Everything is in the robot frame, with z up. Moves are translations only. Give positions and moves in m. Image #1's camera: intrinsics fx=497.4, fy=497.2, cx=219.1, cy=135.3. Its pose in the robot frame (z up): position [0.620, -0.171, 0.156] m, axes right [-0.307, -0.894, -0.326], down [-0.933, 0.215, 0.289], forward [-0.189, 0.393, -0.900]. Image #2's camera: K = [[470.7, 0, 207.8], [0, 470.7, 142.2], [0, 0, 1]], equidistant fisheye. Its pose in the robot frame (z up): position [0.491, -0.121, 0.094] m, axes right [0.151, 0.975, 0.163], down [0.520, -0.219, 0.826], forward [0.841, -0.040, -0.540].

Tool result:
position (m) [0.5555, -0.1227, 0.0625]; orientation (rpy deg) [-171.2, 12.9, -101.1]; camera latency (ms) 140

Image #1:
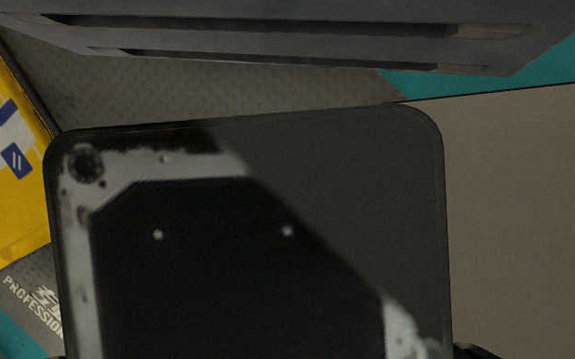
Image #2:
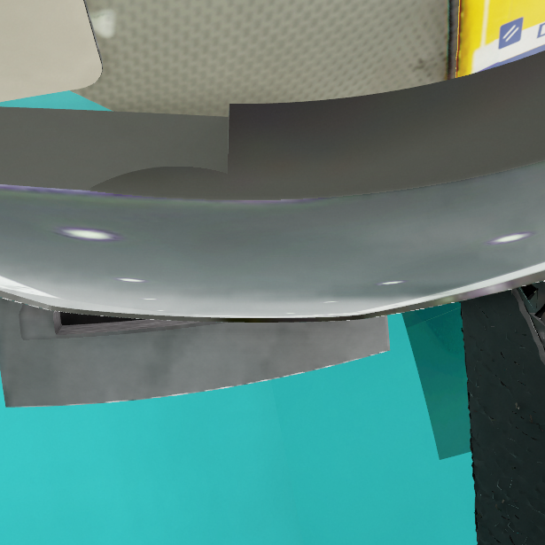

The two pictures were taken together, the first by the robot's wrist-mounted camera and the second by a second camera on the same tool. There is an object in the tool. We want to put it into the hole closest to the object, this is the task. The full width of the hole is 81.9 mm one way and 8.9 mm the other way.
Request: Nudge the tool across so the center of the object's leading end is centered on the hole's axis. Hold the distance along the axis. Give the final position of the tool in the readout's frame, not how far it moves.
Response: [0.5562, -0.1212, 0.0629]
